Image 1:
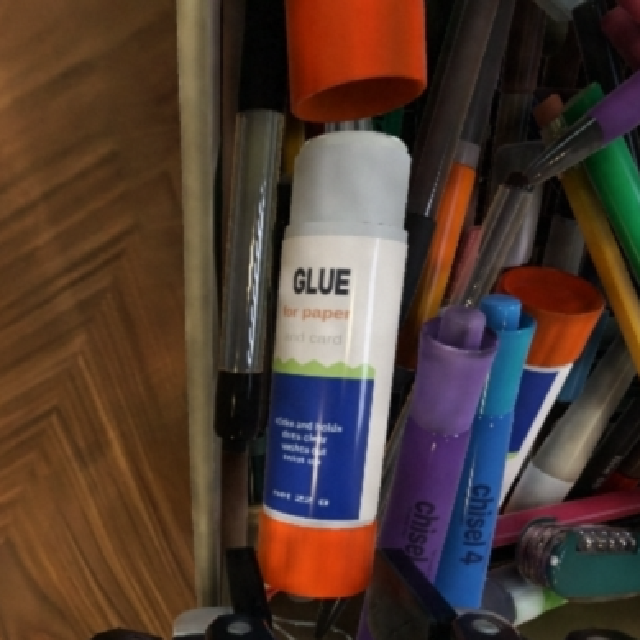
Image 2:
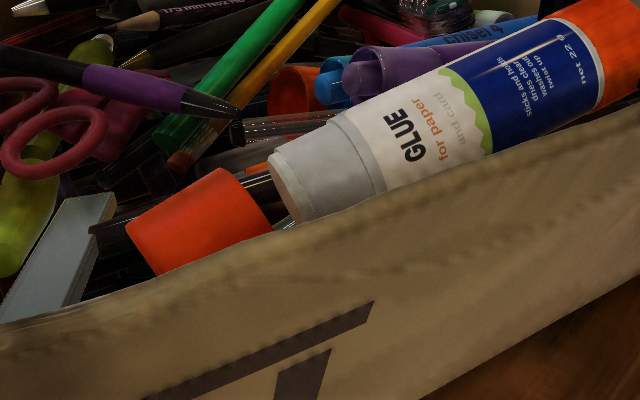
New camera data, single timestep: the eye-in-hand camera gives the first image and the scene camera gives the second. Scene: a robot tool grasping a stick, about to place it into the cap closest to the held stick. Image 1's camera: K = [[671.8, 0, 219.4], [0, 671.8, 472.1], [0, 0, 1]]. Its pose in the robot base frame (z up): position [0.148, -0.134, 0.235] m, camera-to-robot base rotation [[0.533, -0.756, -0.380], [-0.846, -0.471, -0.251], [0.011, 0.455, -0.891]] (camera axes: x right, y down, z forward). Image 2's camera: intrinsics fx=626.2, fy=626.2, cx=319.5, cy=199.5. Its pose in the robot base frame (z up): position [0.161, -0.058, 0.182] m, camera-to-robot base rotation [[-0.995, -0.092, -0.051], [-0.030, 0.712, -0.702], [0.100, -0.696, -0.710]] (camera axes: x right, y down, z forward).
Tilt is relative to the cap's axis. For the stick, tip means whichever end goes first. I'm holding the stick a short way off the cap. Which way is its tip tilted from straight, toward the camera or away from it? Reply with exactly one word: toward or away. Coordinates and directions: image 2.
away
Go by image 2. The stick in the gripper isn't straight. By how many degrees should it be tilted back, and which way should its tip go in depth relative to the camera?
6°, tip toward the camera
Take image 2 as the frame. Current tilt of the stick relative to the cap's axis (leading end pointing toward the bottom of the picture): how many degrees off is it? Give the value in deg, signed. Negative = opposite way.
-7
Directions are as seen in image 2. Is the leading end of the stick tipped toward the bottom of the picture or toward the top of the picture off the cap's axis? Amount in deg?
7° up
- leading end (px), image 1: (353, 145)
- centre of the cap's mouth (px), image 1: (357, 101)
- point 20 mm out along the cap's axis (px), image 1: (364, 201)
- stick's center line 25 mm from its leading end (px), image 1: (343, 268)
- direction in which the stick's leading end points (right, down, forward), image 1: [0.05, -0.98, -0.17]
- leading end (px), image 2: (286, 200)
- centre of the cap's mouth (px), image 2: (253, 216)
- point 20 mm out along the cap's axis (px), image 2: (321, 170)
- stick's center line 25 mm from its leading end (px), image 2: (378, 152)
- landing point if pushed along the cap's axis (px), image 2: (256, 220)
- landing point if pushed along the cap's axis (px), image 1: (350, 102)
